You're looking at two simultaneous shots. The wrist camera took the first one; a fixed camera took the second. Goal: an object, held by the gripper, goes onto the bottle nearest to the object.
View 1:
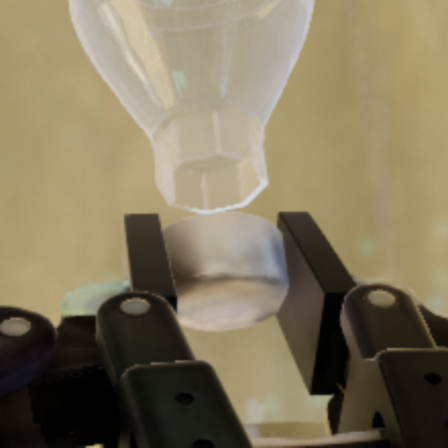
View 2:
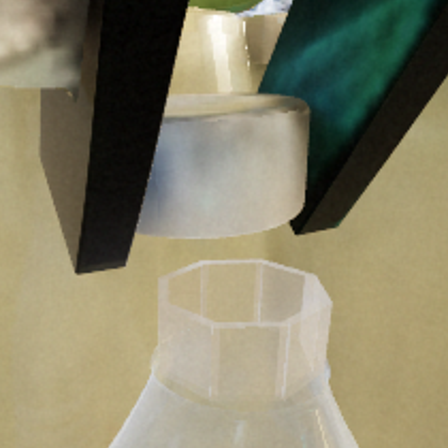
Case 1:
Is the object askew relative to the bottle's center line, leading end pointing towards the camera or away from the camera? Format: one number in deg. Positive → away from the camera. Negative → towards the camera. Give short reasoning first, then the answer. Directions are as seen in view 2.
If it were straight, the object would be seen about 74° from end-on
It's seen about 74° from end-on
Its rear end leans 74 - 74 = 0°
Final answer: 0
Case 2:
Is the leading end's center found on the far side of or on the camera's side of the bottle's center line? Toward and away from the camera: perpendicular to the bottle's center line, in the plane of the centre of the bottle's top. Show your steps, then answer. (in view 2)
View 2: leading end at (197,209), bottle at (240,289)
View 1: leading end at (216,244), bottle at (212,184)
Let g be the gap along the axis, d the offset away from view 2's camera, and s the offset to the right in view 2
s ≈ -6.0 mm
In view 2 it looks 10.9 mm out along the axis: 0.91 g + 0.4 d + 0.02 s = 10.9
In view 1 it looks -0.2 mm across the axis (right is positive): -0.61 d - 0.79 s = -0.2
Solving: g = 8.6 mm, d = 8.1 mm
Final answer: far side
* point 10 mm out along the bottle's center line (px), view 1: (216,226)
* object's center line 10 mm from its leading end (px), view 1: (220,287)
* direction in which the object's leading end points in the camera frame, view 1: [-0.01, -0.78, 0.62]
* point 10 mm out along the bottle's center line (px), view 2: (243,215)
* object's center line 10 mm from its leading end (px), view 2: (197,134)
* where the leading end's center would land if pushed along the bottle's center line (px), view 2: (197,265)
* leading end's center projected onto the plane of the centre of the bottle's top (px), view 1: (213,210)
